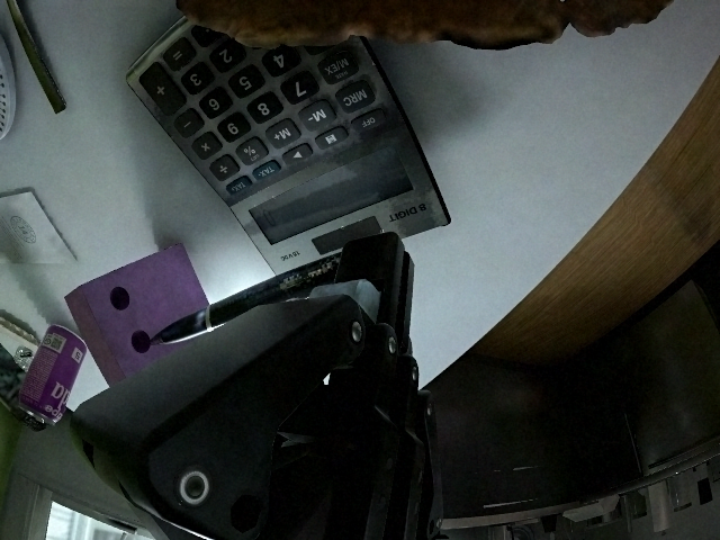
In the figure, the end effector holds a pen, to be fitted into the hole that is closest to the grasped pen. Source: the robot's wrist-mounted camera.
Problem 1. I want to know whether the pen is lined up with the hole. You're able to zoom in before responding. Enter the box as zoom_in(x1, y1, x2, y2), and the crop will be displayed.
zoom_in(90, 290, 210, 410)
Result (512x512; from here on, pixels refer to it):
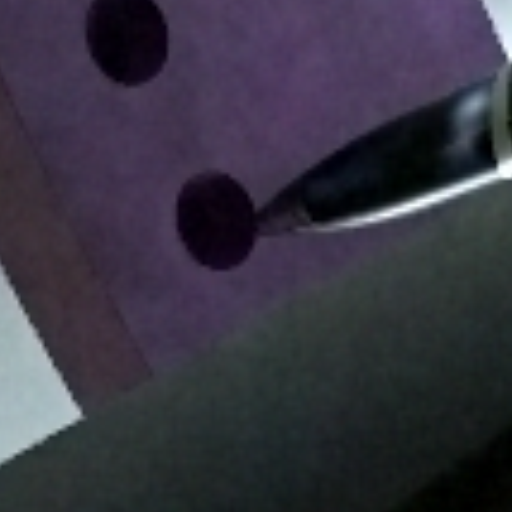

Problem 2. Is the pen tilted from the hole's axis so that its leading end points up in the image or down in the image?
down

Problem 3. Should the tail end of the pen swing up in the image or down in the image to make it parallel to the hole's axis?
down

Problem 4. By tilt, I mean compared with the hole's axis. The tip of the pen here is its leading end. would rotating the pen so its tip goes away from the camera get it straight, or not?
yes

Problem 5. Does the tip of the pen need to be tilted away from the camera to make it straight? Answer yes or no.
yes

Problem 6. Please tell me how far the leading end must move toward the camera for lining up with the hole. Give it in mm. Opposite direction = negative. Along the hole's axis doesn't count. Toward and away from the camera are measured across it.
-0.2

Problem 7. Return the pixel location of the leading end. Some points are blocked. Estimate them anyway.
[262, 223]

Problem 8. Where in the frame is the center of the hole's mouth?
[217, 220]

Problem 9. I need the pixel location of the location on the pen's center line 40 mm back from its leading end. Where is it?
[461, 143]

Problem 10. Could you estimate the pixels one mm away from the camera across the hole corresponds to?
6.0

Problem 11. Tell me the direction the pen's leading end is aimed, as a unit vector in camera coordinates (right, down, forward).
[-0.90, 0.34, 0.28]

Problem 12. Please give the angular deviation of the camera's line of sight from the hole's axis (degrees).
31.6 degrees

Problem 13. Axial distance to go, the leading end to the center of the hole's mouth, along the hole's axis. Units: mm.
11.4 mm

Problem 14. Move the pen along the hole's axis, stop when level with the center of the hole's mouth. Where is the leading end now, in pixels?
[219, 235]
